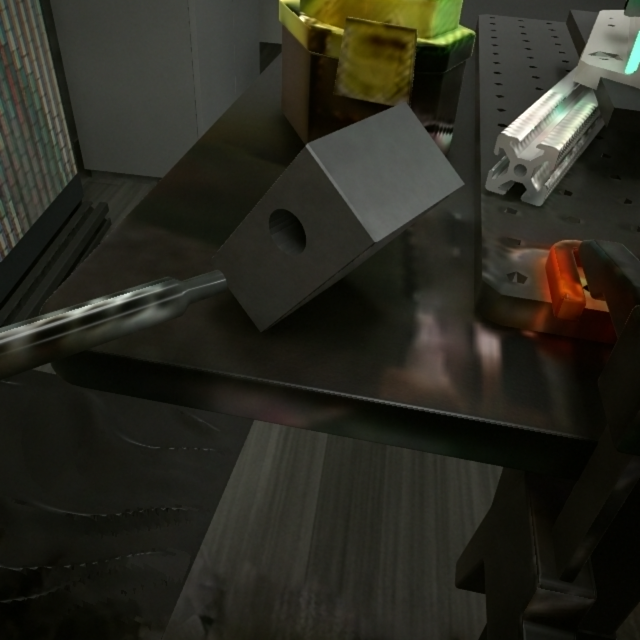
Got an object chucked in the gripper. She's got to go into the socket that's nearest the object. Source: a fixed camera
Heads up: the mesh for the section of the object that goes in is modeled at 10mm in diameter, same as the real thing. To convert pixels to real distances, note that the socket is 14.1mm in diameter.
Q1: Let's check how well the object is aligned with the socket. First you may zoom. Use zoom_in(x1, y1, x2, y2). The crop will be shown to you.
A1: zoom_in(30, 80, 360, 410)
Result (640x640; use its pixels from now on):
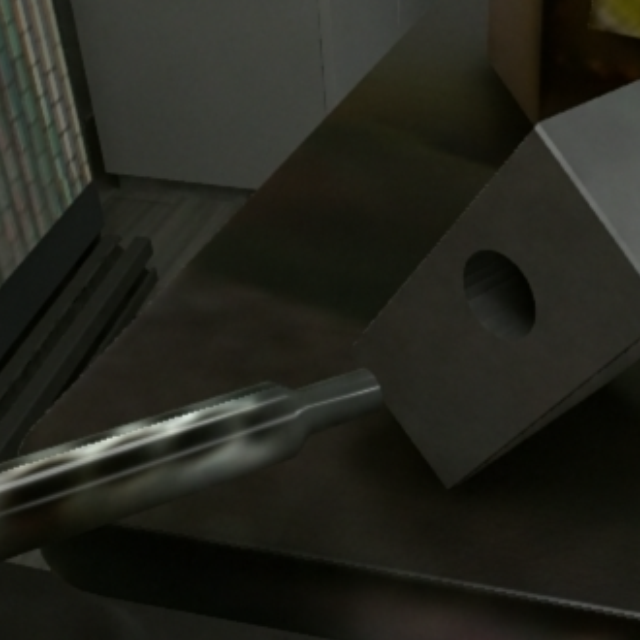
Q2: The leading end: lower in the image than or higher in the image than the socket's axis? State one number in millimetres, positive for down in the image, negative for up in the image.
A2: 2.6
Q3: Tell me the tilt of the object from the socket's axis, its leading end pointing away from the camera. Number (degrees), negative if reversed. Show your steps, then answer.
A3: If it were straight, the object would be seen about 57° from end-on
It's seen about 63° from end-on
Its tail end leans 63 - 57 = 6° away from the camera, so its leading end points towards the camera
Answer: -6
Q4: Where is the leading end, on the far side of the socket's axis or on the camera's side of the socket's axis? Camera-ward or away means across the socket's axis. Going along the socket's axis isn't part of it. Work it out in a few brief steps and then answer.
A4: Leading end at [369, 390], socket at [498, 295]
Gap along the axis ≈ 28.4 mm
Pushed straight in, it lands at [513, 308]
Its miss has a component of 6.5 px towards the camera
Scale that way ≈ 4.48 px/mm
Offset = 6.5 / 4.48 = 1.5 mm
Answer: Camera's side
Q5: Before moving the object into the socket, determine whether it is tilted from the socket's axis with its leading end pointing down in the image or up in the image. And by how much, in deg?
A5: Down, 10 deg
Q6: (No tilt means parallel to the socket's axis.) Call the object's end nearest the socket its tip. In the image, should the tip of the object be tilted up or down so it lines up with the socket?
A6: up
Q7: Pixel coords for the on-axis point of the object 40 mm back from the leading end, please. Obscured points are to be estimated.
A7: [59, 492]
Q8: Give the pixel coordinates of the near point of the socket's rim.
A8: [527, 279]
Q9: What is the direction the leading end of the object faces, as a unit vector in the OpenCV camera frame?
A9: [0.76, -0.32, 0.57]
